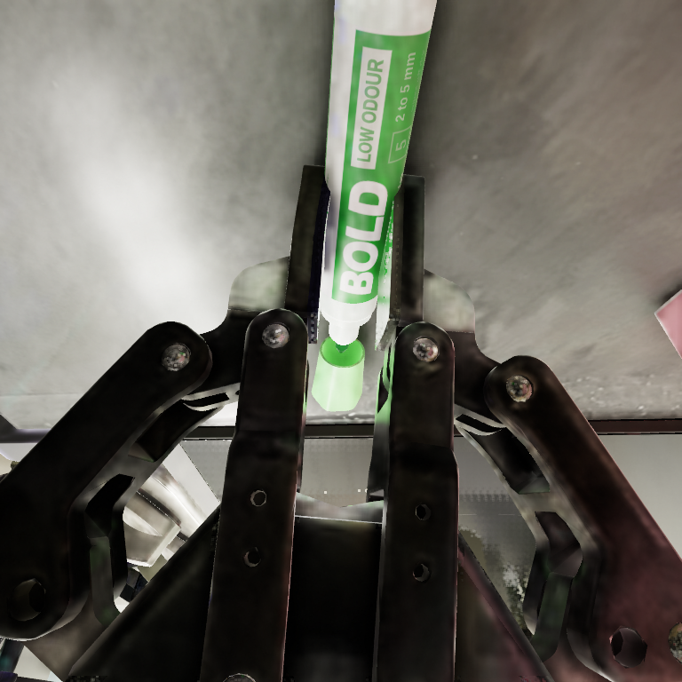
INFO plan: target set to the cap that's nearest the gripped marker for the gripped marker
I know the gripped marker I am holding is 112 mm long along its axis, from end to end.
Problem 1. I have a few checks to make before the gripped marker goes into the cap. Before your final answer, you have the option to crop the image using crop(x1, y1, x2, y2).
crop(280, 270, 410, 400)
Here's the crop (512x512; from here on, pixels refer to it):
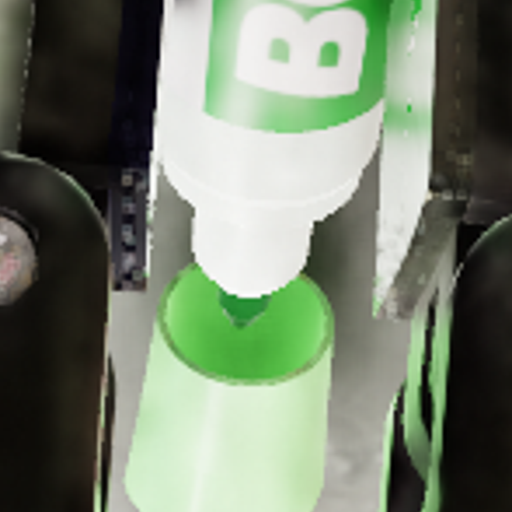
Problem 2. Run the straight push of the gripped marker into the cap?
Yes. It's lined up and straight, so slide it straight in.
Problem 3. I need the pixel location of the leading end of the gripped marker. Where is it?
(240, 321)
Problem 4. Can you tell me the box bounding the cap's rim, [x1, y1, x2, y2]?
[165, 258, 325, 380]
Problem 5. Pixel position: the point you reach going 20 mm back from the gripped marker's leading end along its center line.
(262, 148)
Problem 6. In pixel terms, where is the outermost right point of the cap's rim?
(326, 328)
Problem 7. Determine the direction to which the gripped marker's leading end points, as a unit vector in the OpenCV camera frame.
[-0.08, 0.67, 0.74]
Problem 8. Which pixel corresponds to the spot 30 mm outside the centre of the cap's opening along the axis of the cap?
(281, 46)
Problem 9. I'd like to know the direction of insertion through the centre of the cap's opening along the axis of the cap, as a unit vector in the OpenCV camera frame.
[-0.08, 0.67, 0.73]
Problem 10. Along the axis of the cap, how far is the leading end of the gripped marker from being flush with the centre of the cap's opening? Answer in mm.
1.6 mm
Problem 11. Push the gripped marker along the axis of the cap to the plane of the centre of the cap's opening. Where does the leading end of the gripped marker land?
(239, 334)
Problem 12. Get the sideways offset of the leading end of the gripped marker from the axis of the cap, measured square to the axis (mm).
2.0
